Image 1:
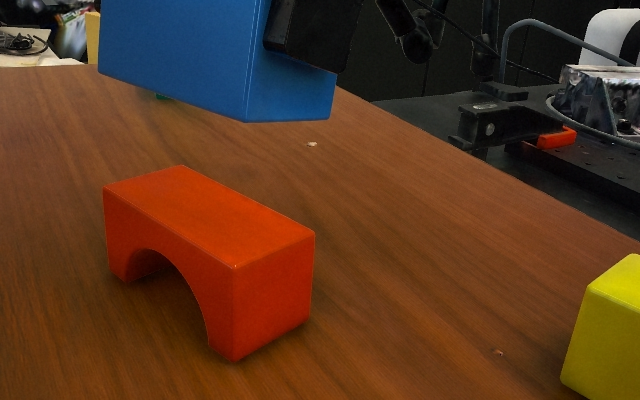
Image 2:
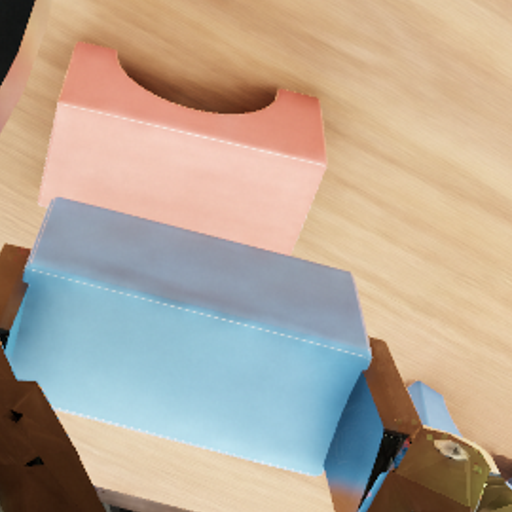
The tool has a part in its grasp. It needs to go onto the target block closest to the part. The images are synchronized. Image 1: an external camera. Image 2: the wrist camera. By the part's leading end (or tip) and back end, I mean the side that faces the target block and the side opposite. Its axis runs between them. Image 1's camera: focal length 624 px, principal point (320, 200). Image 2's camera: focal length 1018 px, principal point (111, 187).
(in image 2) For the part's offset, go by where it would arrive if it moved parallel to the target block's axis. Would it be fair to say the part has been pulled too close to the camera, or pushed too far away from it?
pushed
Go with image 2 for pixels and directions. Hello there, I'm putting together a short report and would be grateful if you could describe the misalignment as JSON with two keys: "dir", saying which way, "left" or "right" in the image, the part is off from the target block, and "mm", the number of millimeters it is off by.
{"dir": "right", "mm": 3}
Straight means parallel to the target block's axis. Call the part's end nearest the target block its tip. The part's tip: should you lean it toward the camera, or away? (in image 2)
toward
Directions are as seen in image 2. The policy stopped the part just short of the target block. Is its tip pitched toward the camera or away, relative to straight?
Its tip is pitched away from the camera.
